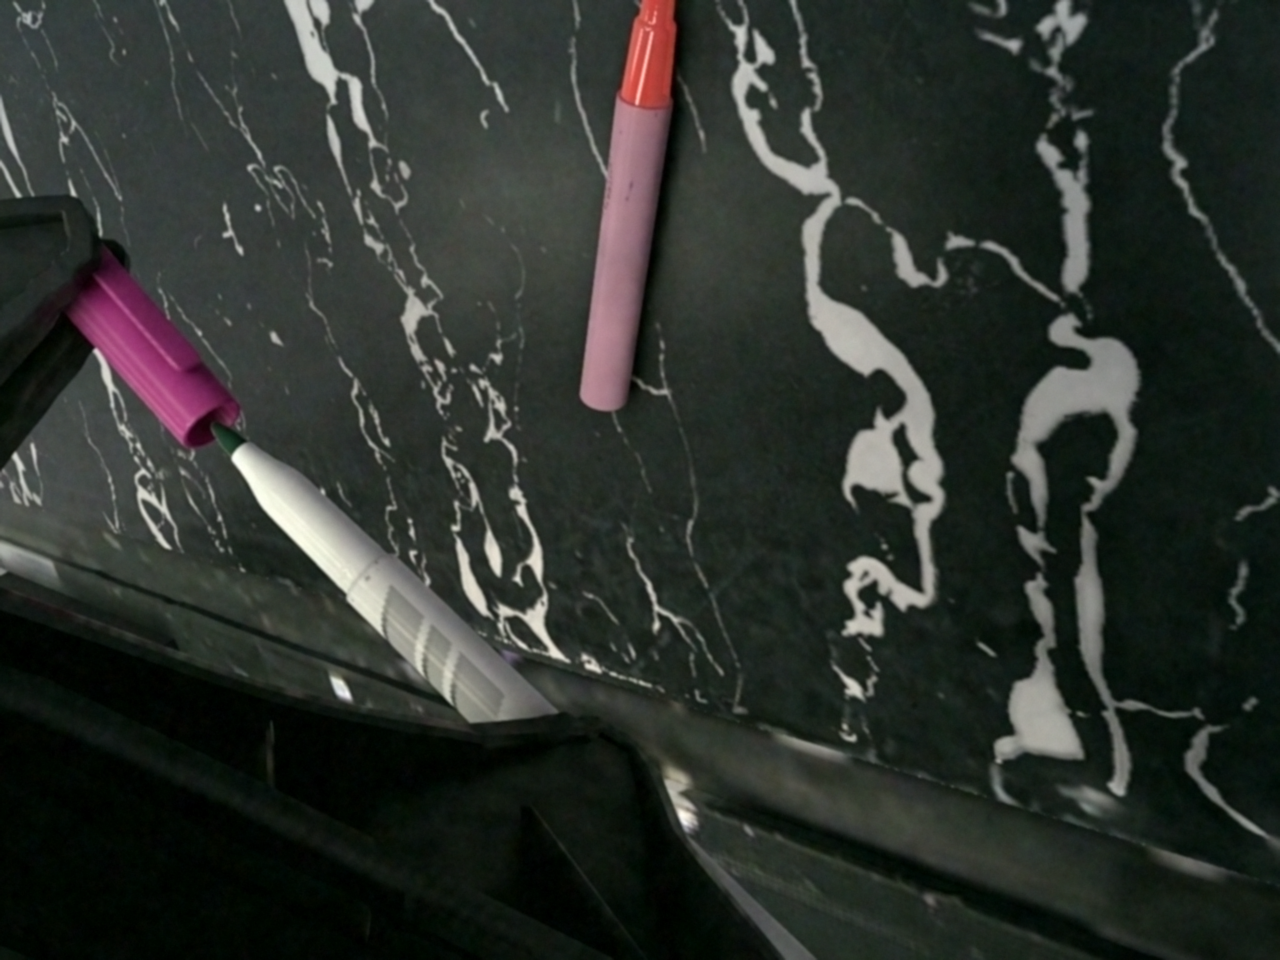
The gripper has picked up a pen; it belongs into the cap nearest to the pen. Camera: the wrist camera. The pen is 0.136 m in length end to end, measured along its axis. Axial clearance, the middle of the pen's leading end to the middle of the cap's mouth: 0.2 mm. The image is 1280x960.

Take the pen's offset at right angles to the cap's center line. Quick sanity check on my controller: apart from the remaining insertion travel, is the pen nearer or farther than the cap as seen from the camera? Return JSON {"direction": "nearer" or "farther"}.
{"direction": "nearer"}

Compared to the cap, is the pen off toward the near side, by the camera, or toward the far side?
Toward the near side, 1 mm.
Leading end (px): [212, 423]
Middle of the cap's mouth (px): [212, 425]
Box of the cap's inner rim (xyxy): [187, 404, 236, 446]
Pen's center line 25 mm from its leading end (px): [320, 528]
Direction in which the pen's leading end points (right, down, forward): [-0.73, -0.66, 0.17]
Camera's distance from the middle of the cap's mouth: 21.0 cm
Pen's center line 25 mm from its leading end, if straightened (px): [312, 535]
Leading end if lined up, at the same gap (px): [213, 426]
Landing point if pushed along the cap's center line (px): [211, 422]
